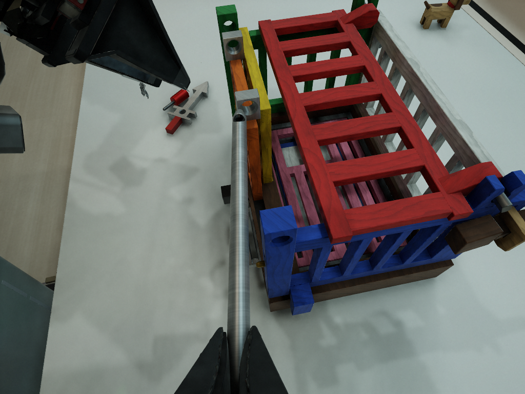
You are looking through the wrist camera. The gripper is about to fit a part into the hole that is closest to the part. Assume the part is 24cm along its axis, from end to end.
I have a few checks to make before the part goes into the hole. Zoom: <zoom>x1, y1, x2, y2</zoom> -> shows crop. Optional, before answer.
<zoom>180, 60, 280, 160</zoom>
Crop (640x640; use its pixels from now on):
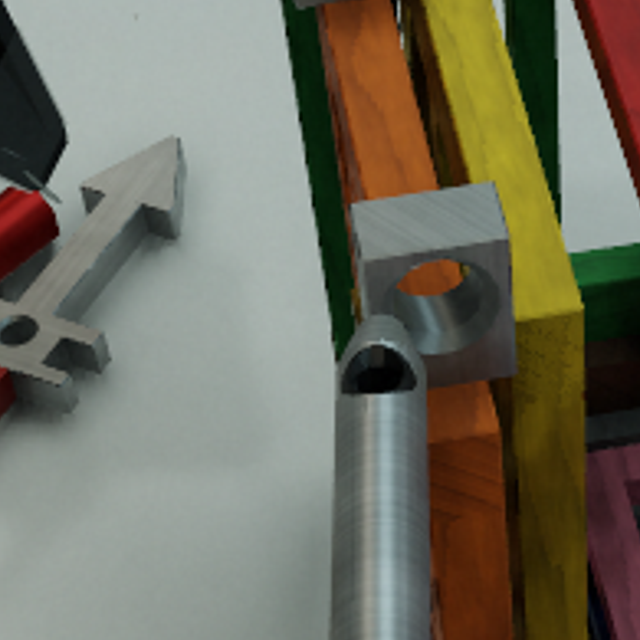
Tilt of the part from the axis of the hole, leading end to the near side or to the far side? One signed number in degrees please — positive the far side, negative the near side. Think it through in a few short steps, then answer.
Leading end at [381, 333]
30 mm back along its center line: [380, 567]
If it were straight, that would be at [435, 582]
The difference has a component of 22.7 px to the near side
At about 8.18 px/mm, that's 22.7 / 8.18 = 2.8 mm
Its tail end leans asin(2.8 / 30) = 5° that way, so its leading end points to the far side
=> 5
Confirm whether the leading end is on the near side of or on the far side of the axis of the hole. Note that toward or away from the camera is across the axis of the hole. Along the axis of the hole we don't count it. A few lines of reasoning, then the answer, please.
Leading end at [381, 333], hole at [440, 306]
Gap along the axis ≈ 7.4 mm
Pushed straight in, it lands at [369, 278]
Its miss has a component of 43.0 px to the near side
Scale that way ≈ 8.43 px/mm
Offset = 43.0 / 8.43 = 5.1 mm
=> near side
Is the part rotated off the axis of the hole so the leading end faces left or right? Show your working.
Leading end at [381, 333]
30 mm back along its center line: [380, 567]
If it were straight, that would be at [435, 582]
The difference has a component of 49.2 px left
At about 12.25 px/mm, that's 49.2 / 12.25 = 4.0 mm
Its tail end leans asin(4.0 / 30) = 8° that way, so its leading end points right
=> right
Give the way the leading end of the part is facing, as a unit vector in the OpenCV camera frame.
[-0.04, -0.80, 0.60]
